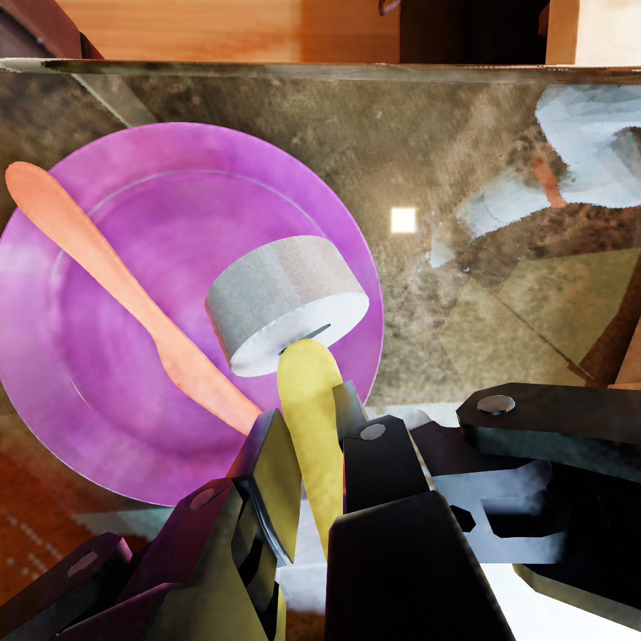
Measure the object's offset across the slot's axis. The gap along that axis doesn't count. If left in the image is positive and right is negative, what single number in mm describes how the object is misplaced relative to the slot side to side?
+2.2 mm

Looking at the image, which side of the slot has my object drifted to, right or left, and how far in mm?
Left, 2.2 mm

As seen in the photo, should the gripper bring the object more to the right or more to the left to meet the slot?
It should bring it more to the right.

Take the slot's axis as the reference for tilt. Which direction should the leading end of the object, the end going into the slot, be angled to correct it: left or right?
left

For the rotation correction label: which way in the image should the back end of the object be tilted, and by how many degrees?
Right, 11°

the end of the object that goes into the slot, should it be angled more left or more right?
left

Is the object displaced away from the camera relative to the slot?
No

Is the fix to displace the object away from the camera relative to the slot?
Yes

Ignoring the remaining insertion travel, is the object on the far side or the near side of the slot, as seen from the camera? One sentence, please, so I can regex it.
It is on the near side.
